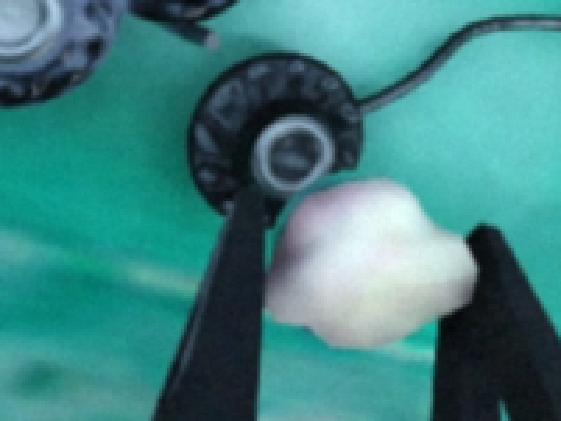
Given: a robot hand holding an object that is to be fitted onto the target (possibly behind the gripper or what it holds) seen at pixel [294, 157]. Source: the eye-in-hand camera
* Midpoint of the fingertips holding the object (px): (360, 223)
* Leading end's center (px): (349, 244)
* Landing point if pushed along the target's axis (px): (269, 157)
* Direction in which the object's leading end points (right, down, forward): [-0.17, -0.24, 0.96]
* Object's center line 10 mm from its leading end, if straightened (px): (373, 270)

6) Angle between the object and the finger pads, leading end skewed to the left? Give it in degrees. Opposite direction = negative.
-1

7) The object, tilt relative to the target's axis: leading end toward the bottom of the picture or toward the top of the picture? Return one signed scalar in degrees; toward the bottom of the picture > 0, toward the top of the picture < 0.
-3
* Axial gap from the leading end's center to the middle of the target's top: 46.4 mm
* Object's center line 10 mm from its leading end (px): (360, 275)
